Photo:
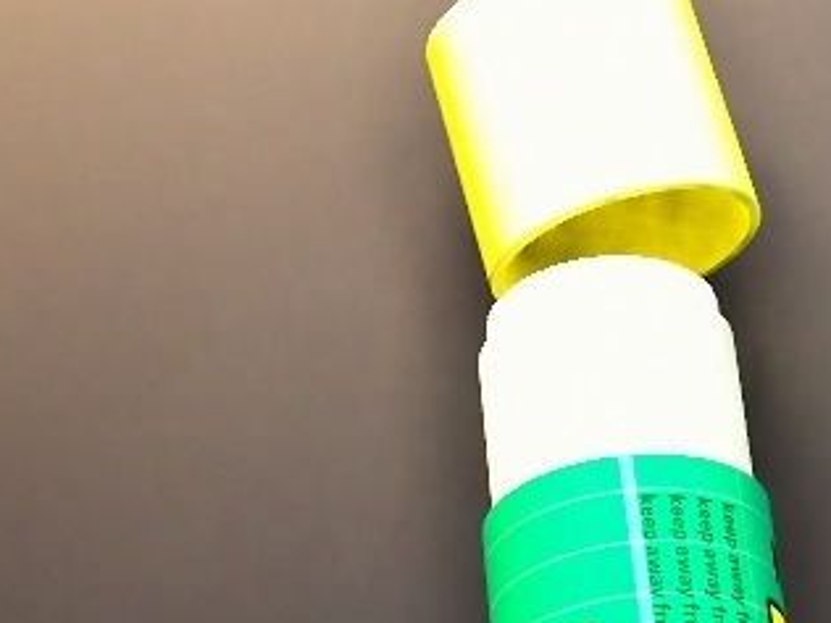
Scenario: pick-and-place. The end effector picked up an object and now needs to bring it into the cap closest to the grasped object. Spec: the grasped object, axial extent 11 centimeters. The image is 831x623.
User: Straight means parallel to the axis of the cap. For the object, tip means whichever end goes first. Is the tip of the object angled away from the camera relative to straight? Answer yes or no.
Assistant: yes
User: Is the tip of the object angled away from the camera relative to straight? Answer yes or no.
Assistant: yes
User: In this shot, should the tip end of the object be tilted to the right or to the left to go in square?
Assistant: It should be tilted to the left.
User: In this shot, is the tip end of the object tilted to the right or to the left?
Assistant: It's tilted to the right.
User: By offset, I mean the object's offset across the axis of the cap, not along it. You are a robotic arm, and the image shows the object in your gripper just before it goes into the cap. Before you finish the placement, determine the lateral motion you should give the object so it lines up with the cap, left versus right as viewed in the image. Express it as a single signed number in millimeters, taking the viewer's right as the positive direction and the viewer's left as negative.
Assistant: +4.4 mm
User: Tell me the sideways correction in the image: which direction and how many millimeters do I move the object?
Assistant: Right, 4.4 mm
